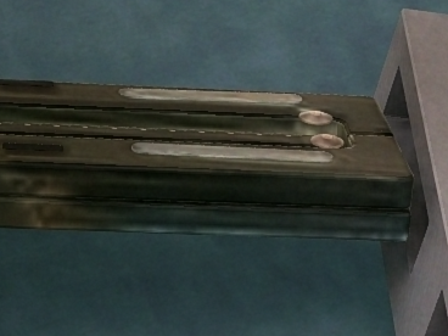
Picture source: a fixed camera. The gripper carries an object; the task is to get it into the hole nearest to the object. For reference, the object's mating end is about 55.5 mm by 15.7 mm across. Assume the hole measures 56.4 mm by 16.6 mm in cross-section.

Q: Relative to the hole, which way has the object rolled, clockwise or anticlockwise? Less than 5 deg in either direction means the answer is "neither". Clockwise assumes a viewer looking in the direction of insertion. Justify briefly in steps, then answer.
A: Across its leading end, its midline runs from [388, 197] to [395, 134]
Matched to the hole, that would run from [386, 191] to [397, 140]
So it's rolled about 20° anticlockwise
Final answer: anticlockwise

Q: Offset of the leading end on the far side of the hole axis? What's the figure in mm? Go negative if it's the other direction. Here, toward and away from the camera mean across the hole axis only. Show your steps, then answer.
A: Leading end at [391, 166], hole at [404, 166]
Gap along the axis ≈ 3.1 mm
Pushed straight in, it lands at [404, 167]
Its miss has a component of 0.3 px nearer to the camera
Scale that way ≈ 1.1 px/mm
Offset = 0.3 / 1.1 = 0.3 mm
Final answer: -0.3

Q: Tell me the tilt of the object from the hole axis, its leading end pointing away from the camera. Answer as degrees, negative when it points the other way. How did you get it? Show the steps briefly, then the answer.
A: If it were straight, the object would be seen about 75° from end-on
It's seen about 79° from end-on
Its rear end leans 79 - 75 = 4° further from the camera, so its leading end points nearer to the camera
Final answer: -4
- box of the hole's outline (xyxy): [381, 64, 429, 275]
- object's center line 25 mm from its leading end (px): [285, 162]
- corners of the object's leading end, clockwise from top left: [375, 95], [416, 178], [409, 243], [369, 155]
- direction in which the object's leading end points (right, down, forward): [0.98, 0.04, 0.19]
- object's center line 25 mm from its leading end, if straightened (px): [287, 154]
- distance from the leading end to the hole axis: 0.3 mm
